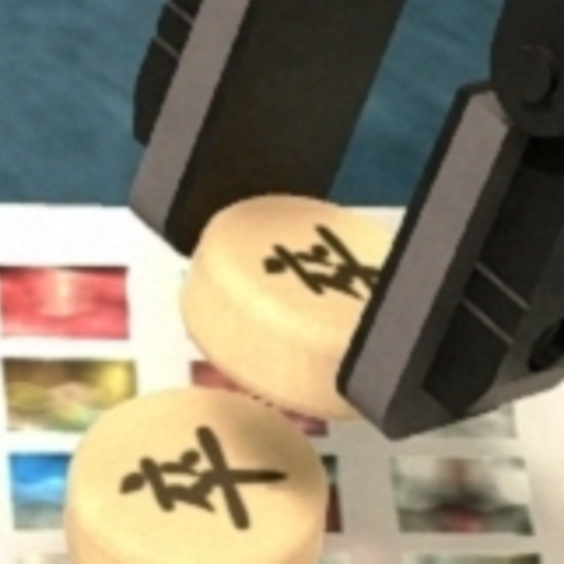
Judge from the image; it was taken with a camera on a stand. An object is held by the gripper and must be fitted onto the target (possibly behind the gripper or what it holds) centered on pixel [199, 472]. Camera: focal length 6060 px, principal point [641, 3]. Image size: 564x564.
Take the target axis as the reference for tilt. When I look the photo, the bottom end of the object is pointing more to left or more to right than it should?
left

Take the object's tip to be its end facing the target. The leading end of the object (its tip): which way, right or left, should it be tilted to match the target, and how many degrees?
Right, 14°

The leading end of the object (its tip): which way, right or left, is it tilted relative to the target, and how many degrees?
Left, 14°

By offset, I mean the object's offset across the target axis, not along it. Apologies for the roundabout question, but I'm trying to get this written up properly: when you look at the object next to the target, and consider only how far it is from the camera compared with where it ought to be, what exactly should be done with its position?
Move it closer to the camera

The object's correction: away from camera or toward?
Toward the camera.

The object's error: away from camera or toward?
Away from the camera.

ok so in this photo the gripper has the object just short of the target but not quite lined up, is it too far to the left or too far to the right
too far to the right

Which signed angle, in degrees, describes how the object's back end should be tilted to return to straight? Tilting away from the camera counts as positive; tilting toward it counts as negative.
-14°
